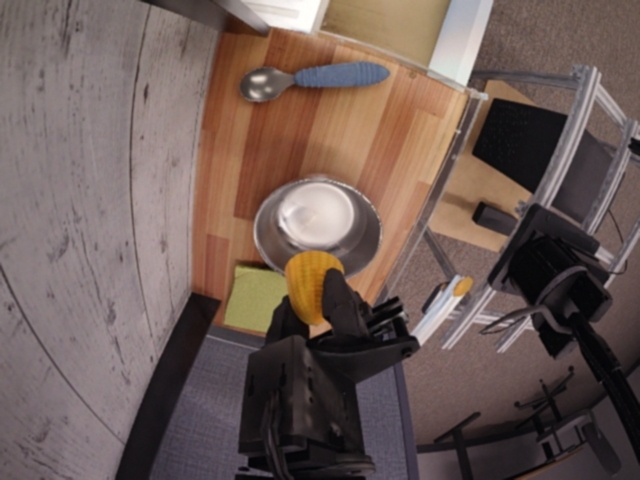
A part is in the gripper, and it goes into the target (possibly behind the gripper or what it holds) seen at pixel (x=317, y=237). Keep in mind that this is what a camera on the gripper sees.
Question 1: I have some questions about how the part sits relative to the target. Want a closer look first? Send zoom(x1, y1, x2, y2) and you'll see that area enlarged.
zoom(170, 80, 490, 400)
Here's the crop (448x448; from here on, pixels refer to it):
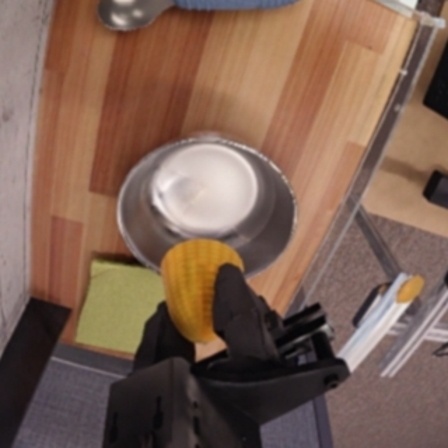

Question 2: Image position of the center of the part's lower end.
(201, 272)

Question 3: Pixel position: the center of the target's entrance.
(207, 221)

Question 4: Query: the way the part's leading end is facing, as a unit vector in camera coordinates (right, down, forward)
[-0.02, -0.57, 0.82]

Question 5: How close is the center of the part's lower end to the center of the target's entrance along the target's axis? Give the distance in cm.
6.9 cm

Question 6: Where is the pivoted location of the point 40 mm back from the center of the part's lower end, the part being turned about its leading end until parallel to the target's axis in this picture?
(199, 332)

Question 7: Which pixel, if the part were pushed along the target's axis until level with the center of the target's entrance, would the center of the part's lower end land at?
(204, 204)

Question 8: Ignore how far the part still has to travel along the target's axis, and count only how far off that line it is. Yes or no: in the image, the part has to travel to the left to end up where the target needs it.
No

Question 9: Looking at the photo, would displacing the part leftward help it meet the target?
No

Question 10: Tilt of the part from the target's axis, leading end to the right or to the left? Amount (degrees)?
Left, 1°

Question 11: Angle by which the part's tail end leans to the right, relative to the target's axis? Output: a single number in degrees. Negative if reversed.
1

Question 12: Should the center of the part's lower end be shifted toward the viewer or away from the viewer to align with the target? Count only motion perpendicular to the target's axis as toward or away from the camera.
Away

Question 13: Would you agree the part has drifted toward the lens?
Yes

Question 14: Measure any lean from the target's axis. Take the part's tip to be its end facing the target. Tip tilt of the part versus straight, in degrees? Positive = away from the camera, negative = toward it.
-3°
